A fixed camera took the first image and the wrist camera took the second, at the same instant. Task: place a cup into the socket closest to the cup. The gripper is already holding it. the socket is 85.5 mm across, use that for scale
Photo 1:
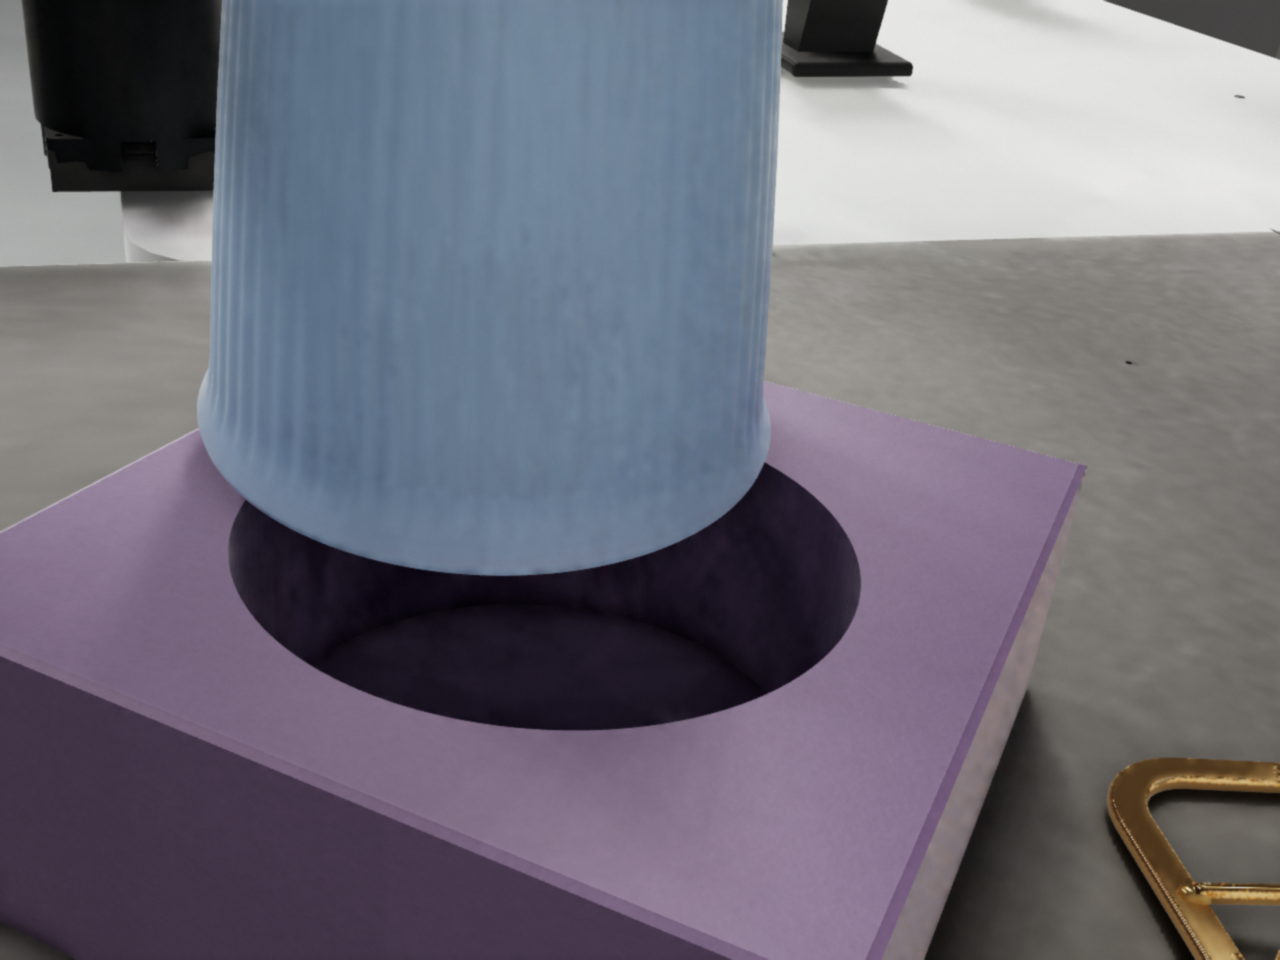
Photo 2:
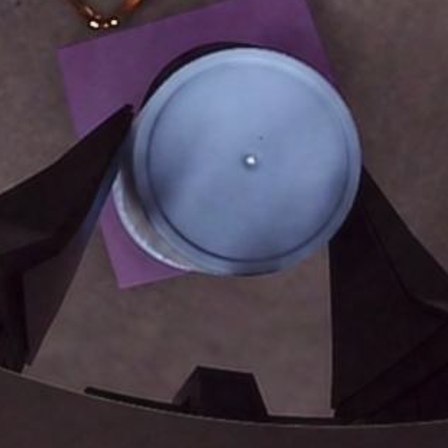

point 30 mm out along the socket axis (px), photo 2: (232, 124)
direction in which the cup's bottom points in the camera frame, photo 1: [-0.10, 0.83, 0.56]
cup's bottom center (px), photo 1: (490, 405)
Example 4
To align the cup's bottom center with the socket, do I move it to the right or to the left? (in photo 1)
right
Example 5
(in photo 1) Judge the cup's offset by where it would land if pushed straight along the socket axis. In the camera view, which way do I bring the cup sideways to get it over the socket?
To the right
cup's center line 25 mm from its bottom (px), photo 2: (212, 177)
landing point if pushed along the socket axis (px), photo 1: (488, 453)
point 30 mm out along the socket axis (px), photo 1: (565, 333)
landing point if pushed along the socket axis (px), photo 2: (206, 179)
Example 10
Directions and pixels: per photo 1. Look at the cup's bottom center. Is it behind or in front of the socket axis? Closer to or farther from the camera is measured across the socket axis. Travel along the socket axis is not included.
behind
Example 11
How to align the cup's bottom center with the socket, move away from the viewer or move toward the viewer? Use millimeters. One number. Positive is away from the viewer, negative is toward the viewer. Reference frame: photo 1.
-24
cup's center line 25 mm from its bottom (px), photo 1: (497, 252)
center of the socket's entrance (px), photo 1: (551, 536)
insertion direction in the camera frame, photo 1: [-0.09, 0.88, 0.46]
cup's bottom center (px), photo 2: (206, 179)
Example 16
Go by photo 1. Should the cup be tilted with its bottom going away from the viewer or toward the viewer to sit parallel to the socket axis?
toward
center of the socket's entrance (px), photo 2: (228, 128)
